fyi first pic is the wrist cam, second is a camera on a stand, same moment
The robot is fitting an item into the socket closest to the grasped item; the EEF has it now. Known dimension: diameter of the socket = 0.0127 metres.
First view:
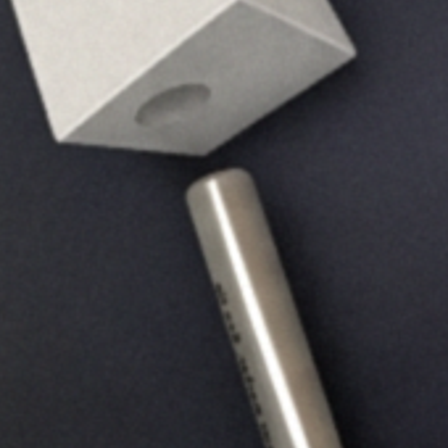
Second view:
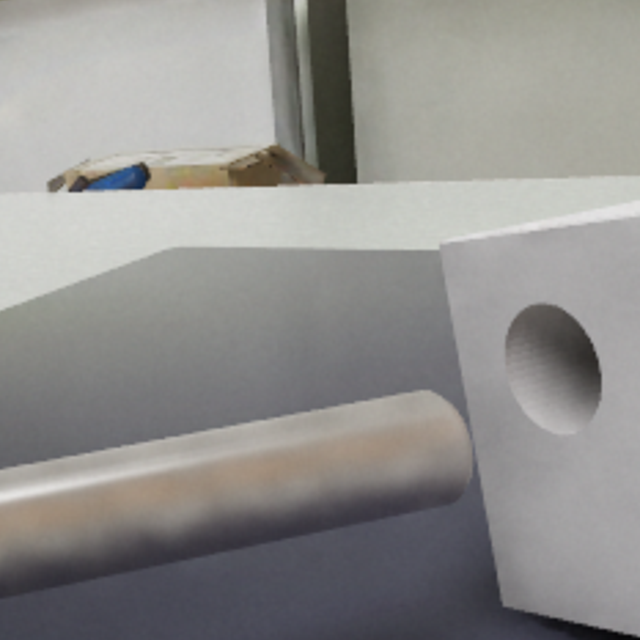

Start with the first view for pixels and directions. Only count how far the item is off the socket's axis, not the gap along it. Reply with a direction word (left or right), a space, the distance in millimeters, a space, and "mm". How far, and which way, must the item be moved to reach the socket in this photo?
left 2 mm
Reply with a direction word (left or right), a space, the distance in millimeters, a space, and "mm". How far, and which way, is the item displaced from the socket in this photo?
right 2 mm
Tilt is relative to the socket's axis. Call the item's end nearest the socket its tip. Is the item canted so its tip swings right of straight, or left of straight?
Right
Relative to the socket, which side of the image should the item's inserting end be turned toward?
Left
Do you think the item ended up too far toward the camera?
No
